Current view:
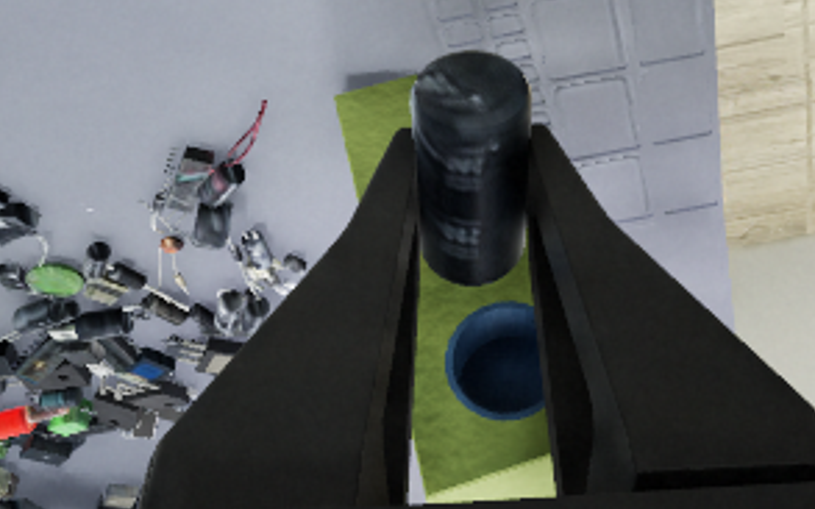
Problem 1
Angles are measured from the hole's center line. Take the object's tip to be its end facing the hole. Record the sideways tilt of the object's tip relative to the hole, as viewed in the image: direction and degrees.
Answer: Left, 5°
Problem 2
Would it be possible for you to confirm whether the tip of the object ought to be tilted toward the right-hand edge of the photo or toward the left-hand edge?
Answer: It ought to be tilted toward the right-hand edge.
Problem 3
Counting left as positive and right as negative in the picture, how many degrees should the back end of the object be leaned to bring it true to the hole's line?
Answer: 5°
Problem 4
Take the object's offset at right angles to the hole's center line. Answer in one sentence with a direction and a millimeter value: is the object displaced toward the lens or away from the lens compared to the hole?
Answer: It is displaced 14.4 mm away from the lens.
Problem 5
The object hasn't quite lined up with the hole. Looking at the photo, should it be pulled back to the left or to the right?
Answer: It should be pulled back to the right.
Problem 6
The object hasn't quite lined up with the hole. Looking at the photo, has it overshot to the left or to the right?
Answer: It has overshot to the left.
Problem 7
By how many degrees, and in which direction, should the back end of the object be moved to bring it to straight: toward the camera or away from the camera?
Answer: 5°, toward the camera
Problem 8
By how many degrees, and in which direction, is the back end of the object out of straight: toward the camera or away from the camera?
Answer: 5°, away from the camera
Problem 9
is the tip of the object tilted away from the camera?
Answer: no
